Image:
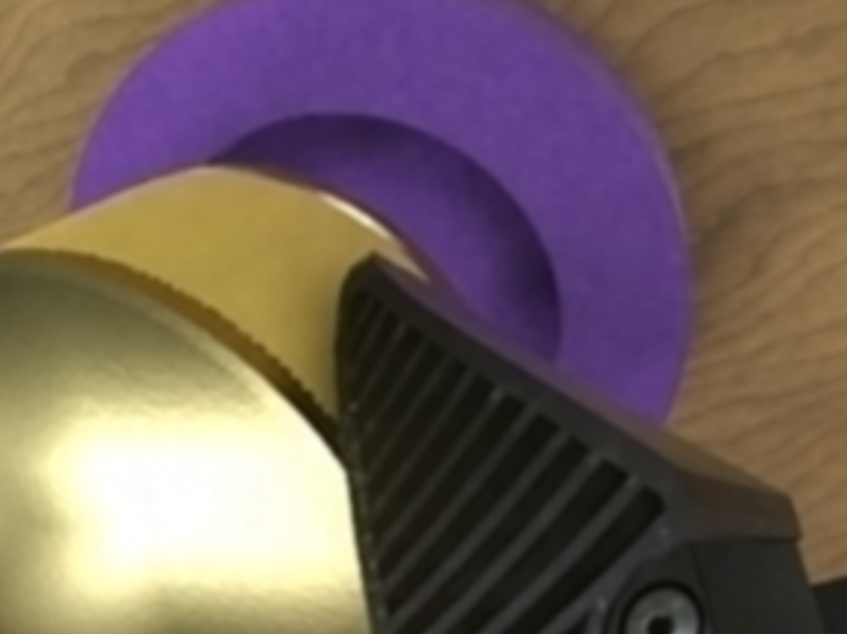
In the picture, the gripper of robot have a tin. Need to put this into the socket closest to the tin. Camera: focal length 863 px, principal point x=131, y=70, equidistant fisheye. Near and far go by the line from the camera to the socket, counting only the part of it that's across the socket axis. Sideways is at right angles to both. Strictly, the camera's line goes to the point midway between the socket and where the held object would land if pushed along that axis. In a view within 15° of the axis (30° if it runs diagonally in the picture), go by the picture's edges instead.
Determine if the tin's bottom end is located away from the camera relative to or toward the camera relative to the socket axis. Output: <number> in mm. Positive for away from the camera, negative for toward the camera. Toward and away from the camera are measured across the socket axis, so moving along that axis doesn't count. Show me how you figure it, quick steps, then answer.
Leading end at x=253, y=406, socket at x=346, y=321
Gap along the axis ≈ 34.5 mm
Pushed straight in, it lands at x=331, y=307
Its miss has a component of 3.3 px toward the camera
Scale that way ≈ 4.71 px/mm
Offset = 3.3 / 4.71 = 0.7 mm
Final answer: -0.7
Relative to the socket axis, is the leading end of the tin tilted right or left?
Right
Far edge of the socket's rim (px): x=248, y=446
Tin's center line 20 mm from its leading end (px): x=180, y=475
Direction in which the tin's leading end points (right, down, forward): [0.57, -0.15, 0.81]
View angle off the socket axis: 33°
